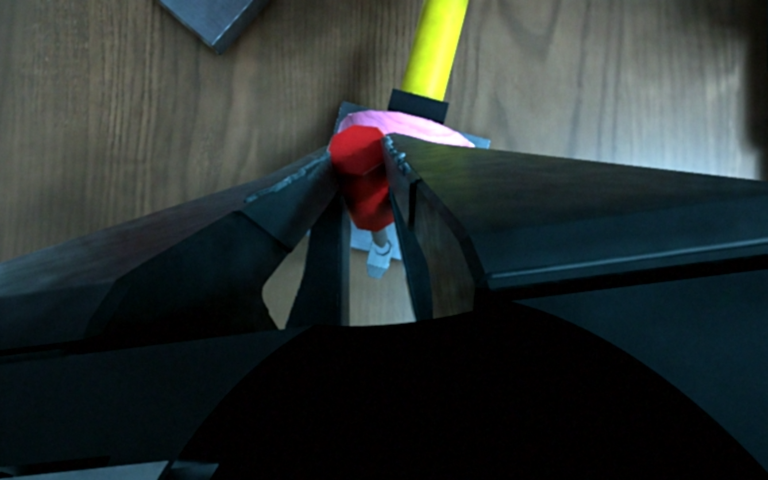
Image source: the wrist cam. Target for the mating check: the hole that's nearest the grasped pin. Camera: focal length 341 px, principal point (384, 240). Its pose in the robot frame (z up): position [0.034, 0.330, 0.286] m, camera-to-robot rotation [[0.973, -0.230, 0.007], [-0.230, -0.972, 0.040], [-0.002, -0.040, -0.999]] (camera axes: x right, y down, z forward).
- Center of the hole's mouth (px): (382, 246)
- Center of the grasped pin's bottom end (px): (382, 245)
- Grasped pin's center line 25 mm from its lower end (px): (374, 213)
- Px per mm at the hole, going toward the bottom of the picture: 2.0
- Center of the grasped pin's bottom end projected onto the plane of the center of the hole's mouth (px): (382, 247)
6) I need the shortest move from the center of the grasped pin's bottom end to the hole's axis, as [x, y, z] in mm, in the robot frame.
[-0.2, 0.5, 0.0]
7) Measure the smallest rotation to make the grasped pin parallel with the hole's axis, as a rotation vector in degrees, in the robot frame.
[23, 0, 0]
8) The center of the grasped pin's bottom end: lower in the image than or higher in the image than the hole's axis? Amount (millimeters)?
0 mm
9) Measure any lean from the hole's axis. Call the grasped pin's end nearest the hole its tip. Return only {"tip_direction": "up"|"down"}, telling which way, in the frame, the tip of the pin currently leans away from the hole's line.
{"tip_direction": "down"}
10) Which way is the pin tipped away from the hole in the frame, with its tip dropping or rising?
dropping
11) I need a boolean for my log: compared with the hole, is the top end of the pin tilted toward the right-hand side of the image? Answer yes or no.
no
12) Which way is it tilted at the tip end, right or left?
right
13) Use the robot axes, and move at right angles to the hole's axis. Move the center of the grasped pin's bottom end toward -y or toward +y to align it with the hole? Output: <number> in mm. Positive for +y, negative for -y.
+1
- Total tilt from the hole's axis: 23°
